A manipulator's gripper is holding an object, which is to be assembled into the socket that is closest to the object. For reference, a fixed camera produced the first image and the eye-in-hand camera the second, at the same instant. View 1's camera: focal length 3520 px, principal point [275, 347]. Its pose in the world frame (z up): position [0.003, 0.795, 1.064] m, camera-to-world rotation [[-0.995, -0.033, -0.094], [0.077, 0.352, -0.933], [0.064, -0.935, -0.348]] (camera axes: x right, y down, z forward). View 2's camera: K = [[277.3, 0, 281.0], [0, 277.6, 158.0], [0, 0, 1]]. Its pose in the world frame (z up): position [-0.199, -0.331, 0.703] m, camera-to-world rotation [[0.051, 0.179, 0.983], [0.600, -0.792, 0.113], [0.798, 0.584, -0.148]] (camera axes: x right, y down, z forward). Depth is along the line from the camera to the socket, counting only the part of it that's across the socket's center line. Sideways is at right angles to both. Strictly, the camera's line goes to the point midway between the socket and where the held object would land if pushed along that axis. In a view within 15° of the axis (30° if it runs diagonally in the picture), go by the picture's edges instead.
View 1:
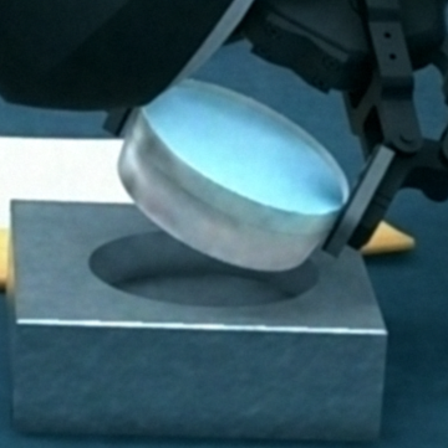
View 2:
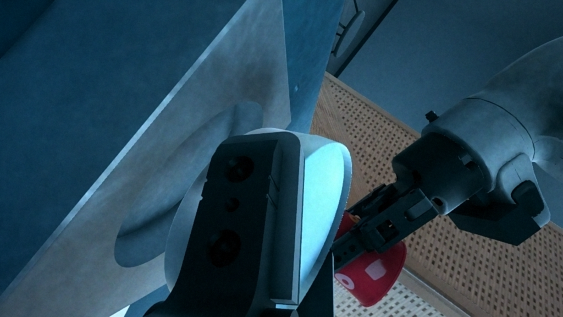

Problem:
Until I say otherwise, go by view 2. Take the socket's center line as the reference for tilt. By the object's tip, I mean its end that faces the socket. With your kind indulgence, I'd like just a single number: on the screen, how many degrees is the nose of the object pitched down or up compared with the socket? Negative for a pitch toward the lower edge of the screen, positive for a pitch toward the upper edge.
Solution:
-6°
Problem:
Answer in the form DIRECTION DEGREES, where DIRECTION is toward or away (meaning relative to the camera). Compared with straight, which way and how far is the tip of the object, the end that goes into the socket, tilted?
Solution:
away 23
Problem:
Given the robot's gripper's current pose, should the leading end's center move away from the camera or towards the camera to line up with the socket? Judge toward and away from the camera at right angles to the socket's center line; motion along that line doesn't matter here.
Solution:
away
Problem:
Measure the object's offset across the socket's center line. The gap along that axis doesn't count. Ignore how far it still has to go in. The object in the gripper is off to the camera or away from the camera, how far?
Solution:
To the camera, 1.4 mm.
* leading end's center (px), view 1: [211, 208]
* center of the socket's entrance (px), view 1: [204, 267]
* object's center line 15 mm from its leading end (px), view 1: [231, 173]
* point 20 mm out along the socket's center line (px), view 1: [207, 212]
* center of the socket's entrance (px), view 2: [203, 184]
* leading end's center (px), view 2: [245, 215]
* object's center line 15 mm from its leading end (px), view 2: [275, 233]
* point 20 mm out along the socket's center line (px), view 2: [241, 214]
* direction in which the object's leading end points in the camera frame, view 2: [-0.81, -0.34, 0.48]
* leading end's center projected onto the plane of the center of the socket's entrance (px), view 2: [203, 182]
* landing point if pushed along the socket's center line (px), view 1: [208, 268]
